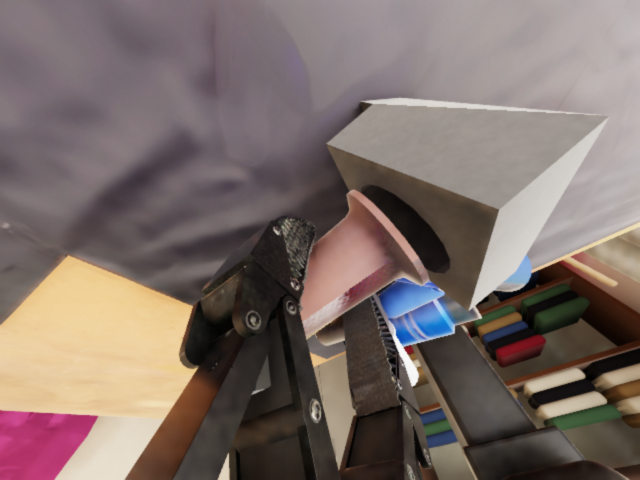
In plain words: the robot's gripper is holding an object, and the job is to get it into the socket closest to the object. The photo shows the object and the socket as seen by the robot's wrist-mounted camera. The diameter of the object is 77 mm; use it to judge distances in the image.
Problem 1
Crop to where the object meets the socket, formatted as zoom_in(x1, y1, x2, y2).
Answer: zoom_in(260, 140, 520, 400)
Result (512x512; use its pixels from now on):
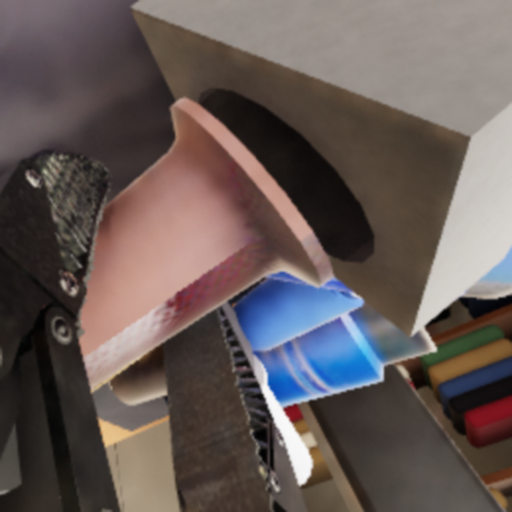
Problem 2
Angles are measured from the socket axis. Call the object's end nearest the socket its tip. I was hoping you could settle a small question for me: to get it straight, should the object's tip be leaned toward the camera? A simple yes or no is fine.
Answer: No
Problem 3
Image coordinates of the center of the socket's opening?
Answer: (272, 177)
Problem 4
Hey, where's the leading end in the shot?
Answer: (247, 187)
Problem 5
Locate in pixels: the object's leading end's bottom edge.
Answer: (324, 279)
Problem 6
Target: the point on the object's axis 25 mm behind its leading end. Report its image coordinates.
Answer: (190, 230)
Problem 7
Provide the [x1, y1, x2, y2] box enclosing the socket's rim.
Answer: [197, 88, 374, 261]
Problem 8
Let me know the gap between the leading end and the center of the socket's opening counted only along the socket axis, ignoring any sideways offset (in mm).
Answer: 9.6
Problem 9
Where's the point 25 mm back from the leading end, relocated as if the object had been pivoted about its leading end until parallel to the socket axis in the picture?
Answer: (193, 233)
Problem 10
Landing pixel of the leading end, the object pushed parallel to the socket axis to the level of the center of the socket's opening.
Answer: (268, 169)
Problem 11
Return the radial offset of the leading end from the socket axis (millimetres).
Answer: 4.1
